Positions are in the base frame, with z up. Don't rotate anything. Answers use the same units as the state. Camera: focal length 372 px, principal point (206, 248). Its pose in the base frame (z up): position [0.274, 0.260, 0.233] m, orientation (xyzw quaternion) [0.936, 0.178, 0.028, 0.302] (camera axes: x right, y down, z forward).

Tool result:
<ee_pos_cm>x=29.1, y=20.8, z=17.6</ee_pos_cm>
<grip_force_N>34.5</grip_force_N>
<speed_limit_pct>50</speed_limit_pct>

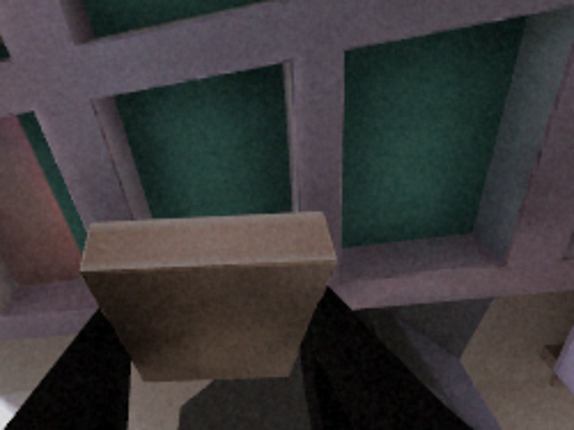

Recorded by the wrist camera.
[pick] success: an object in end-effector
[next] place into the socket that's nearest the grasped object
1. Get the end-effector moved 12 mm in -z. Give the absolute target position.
x=29.1, y=20.8, z=16.4
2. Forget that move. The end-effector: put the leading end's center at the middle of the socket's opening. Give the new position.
x=28.6, y=21.8, z=15.7
